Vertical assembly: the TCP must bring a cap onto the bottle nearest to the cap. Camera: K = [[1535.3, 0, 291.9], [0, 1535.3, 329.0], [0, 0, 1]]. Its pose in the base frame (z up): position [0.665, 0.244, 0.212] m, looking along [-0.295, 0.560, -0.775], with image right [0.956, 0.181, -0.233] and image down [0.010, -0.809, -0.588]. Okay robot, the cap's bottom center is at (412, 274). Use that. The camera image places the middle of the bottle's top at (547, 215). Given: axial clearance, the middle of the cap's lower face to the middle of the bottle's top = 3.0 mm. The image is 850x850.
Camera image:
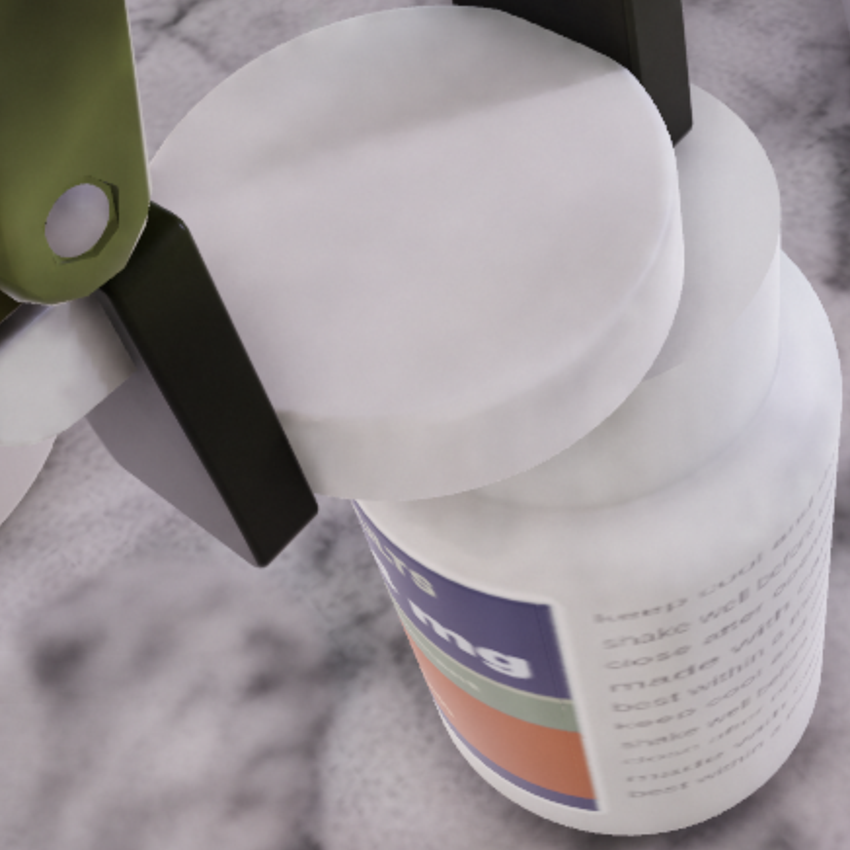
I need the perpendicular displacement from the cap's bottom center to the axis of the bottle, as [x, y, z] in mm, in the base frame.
[10.8, 9.2, 0.0]
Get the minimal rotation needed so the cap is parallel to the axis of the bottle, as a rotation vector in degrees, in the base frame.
[0, 1, 0]
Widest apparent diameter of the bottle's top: 455 px
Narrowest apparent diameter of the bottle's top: 340 px
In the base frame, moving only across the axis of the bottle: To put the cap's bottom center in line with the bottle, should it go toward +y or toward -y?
+y
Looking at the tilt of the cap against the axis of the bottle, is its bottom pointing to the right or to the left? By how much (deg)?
Right, 1 deg
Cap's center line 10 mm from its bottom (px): (390, 199)
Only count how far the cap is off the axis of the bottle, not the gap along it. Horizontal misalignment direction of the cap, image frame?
left
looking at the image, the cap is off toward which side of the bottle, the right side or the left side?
the left side
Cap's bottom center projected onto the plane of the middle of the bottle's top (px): (418, 295)
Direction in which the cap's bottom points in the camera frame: [0.24, 0.60, 0.77]
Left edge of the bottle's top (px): (328, 264)
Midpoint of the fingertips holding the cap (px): (411, 308)
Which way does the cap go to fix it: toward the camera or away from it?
Away from the camera, 6 mm.
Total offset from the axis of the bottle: 14 mm
